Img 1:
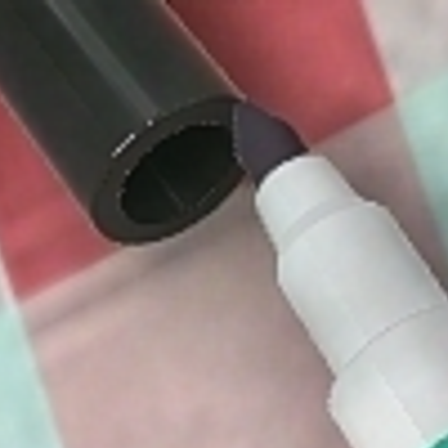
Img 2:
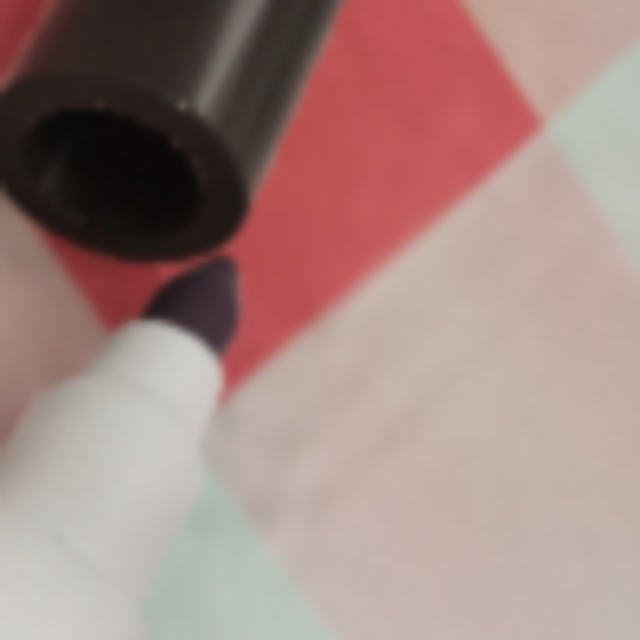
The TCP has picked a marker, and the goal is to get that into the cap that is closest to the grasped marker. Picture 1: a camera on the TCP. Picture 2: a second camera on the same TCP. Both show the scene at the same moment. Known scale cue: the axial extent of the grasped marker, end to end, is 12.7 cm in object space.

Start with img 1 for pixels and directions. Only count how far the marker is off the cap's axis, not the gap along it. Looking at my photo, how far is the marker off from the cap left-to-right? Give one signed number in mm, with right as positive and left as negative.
+7 mm
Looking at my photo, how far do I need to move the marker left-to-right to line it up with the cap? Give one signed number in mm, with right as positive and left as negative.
-7 mm
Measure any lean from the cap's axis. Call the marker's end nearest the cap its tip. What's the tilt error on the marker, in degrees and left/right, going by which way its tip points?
4° right
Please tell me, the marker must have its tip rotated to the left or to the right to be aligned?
To the left.
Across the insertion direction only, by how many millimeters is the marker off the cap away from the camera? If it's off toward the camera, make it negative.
-4 mm
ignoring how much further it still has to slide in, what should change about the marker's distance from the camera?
make it farther
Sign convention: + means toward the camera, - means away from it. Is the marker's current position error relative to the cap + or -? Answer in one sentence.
The error is +.
